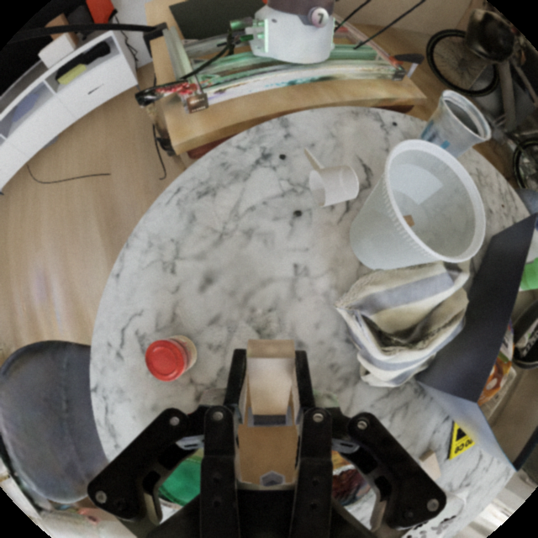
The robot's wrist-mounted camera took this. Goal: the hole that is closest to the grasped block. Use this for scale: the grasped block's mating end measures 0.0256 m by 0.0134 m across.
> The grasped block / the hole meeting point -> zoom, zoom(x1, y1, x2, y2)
zoom(180, 310, 330, 460)
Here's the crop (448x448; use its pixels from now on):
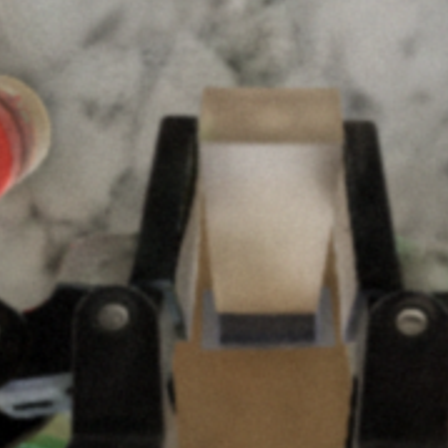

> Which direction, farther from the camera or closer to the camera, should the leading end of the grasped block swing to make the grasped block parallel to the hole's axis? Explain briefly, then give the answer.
Leading end at [266, 291]
50 mm back along its center line: [268, 191]
If it were straight, that would be at [263, 166]
The difference has a component of 23.1 px closer to the camera
At about 3.53 px/mm, that's 23.1 / 3.53 = 6.5 mm
Its back end leans asin(6.5 / 50) = 7° that way, so its leading end points farther from the camera
So: closer

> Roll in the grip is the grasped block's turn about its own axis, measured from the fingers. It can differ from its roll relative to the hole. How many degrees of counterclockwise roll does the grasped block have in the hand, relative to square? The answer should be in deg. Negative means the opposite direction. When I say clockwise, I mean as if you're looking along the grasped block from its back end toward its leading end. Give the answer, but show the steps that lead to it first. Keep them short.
Across its leading end, its midline runs from [216, 290] to [315, 291]
Square in the fingers, that would run from [216, 289] to [315, 292]
So it's rolled about 1° counterclockwise
So: 1

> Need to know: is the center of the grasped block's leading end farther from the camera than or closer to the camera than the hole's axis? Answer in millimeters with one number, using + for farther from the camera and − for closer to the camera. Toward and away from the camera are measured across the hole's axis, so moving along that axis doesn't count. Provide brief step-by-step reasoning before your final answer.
Leading end at [266, 291], hole at [267, 318]
Gap along the axis ≈ 10.0 mm
Pushed straight in, it lands at [266, 310]
Its miss has a component of 8.4 px farther from the camera
Scale that way ≈ 3.05 px/mm
Offset = 8.4 / 3.05 = 2.8 mm
So: 2.8

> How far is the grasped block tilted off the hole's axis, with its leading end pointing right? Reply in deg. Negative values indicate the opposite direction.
-1
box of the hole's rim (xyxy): [214, 292, 322, 344]
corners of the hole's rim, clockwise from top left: [215, 295], [317, 292], [322, 341], [214, 344]
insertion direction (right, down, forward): [0.01, 0.91, 0.41]
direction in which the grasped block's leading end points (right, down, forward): [-0.01, 0.85, 0.53]
